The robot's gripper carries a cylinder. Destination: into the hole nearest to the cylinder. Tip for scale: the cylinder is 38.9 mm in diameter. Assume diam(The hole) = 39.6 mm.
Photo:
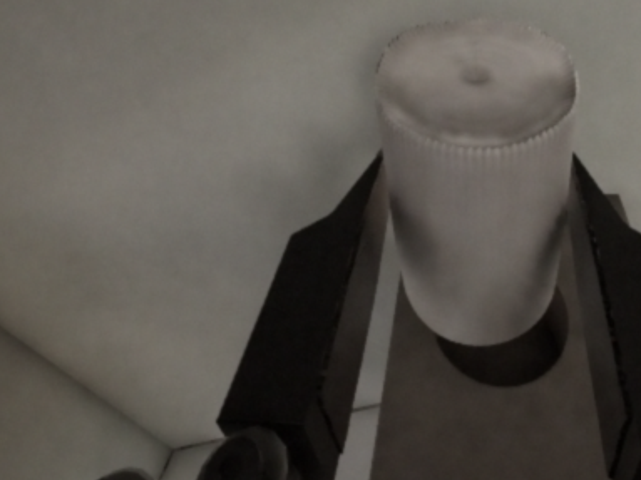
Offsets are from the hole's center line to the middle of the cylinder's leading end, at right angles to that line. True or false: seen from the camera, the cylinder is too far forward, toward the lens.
True
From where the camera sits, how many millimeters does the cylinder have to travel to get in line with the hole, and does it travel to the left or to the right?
5.7 mm, to the right
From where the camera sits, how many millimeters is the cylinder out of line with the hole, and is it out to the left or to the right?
5.7 mm, to the left
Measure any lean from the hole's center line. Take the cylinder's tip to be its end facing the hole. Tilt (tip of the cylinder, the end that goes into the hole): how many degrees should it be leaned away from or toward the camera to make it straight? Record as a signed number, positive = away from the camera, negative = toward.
-7°
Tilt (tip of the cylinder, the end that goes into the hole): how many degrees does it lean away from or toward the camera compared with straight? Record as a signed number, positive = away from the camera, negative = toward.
7°
